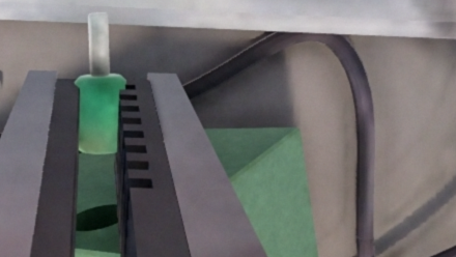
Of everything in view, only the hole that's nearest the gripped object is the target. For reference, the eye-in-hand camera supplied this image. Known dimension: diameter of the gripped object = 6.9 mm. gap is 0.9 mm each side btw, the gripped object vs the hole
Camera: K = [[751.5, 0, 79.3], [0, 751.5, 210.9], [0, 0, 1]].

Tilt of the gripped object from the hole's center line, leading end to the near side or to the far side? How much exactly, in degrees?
near side, 3°
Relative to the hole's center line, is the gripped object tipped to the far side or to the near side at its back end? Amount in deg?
far side, 3°
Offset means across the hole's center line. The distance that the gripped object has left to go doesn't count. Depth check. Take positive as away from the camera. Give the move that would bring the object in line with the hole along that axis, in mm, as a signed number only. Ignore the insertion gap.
+3.3
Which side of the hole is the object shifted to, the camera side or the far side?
The camera side, 3.3 mm.
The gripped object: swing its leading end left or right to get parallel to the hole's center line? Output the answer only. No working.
right
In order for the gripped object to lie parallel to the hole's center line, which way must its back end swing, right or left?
left
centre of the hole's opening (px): [98, 217]
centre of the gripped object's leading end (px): [102, 149]
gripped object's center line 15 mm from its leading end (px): [98, 26]
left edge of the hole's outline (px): [66, 225]
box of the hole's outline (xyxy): [67, 204, 129, 231]
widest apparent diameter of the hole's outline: 64 px
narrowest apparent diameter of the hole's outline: 22 px
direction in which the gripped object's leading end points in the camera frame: [0.04, 0.96, 0.29]
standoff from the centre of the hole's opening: 10.0 mm
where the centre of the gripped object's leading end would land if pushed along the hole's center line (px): [119, 221]
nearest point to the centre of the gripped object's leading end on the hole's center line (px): [80, 147]
